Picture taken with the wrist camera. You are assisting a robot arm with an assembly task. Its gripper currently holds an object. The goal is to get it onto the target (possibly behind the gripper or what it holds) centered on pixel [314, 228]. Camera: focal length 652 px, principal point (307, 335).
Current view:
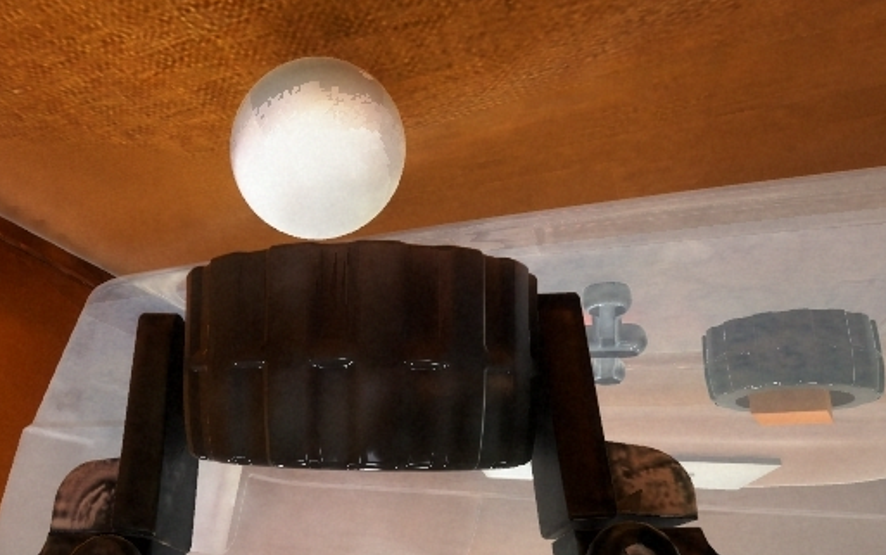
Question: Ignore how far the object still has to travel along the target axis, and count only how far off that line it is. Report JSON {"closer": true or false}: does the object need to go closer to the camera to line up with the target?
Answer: {"closer": false}
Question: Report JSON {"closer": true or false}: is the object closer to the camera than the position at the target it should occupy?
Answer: {"closer": true}
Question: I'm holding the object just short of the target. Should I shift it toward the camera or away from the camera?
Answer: I should shift it away from the camera.
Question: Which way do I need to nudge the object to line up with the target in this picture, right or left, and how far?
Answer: Left, 8.6 mm
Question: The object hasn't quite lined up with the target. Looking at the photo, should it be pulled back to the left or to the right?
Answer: It should be pulled back to the left.
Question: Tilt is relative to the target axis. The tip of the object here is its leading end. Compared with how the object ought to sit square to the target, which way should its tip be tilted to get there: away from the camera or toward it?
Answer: Away from the camera
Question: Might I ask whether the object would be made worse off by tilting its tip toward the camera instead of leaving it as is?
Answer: Yes
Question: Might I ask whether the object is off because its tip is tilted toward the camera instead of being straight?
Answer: Yes
